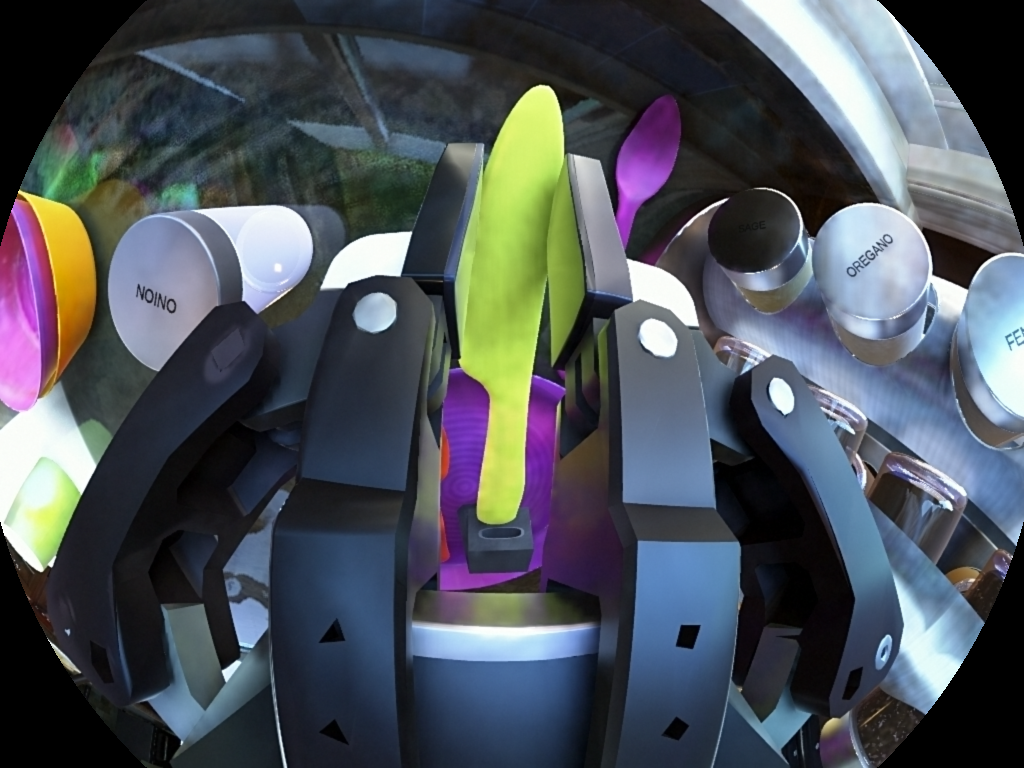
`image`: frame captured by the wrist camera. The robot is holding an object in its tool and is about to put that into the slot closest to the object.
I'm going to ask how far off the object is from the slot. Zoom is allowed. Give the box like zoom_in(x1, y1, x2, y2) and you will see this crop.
zoom_in(410, 410, 580, 580)
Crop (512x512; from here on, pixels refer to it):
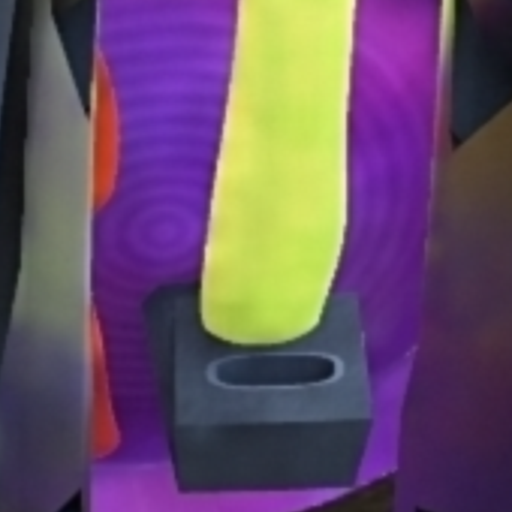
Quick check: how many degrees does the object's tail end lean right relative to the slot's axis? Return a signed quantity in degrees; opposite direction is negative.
1
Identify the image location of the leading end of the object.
(260, 338)
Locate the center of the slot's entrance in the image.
(275, 370)
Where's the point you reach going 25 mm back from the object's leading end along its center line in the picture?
(267, 269)
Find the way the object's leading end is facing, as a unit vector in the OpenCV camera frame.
[-0.08, 0.72, 0.69]
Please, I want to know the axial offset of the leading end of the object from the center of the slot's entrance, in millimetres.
10.2
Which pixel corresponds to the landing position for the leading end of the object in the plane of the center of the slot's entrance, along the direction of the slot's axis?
(258, 366)
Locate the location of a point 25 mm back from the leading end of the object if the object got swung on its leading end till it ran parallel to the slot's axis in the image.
(267, 256)
